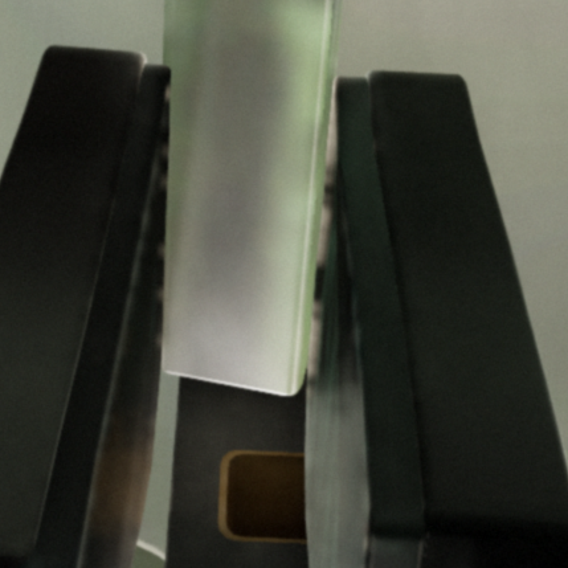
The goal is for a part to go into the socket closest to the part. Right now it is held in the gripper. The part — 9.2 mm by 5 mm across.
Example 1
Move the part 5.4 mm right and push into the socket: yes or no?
No. Tilt the part's tail end 4° closer to the camera, pivoting on its leading end. Turn it 11° counterclockwise, as seen from its tail end. Then make that move, and guide it straight in.
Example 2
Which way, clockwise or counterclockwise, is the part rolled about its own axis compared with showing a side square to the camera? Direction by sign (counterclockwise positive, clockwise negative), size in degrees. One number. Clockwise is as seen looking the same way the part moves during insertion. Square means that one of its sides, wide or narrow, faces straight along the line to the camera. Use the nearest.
-10
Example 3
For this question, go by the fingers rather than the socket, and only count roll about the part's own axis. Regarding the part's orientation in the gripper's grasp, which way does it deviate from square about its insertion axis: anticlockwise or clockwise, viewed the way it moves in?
Clockwise
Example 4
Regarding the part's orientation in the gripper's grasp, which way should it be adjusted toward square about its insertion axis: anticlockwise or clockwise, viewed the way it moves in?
Anticlockwise
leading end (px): (234, 360)
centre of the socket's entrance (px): (306, 496)
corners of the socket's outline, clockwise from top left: (228, 453), (383, 460), (389, 543), (225, 535)
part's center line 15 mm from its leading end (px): (244, 168)
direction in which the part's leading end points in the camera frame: [-0.04, 0.87, 0.49]
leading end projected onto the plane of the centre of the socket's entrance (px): (227, 490)
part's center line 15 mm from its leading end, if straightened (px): (242, 179)
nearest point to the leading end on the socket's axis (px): (319, 366)
